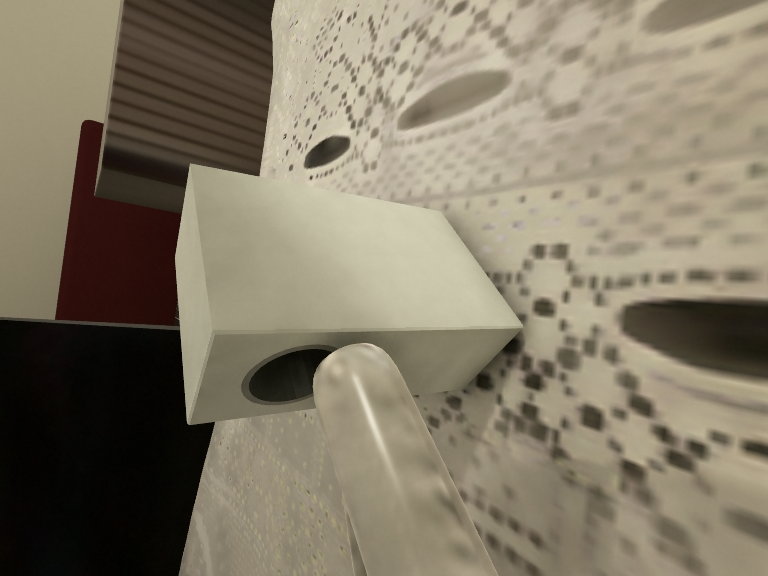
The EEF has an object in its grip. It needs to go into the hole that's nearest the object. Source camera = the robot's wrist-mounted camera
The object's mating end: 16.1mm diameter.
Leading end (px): [346, 359]
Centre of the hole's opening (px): [296, 376]
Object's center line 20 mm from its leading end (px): [388, 464]
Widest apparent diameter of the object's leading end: 72 px
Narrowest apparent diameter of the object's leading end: 34 px
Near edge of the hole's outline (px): [286, 353]
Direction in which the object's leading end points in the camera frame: [-0.38, -0.73, 0.57]
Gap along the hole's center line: 3.4 mm

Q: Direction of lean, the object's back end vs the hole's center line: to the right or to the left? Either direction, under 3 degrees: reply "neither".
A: neither

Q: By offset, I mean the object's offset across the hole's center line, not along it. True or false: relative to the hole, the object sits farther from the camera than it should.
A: False

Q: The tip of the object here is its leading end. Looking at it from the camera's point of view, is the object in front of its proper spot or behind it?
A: front

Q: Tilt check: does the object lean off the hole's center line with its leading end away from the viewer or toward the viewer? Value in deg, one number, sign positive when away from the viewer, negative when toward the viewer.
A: -1
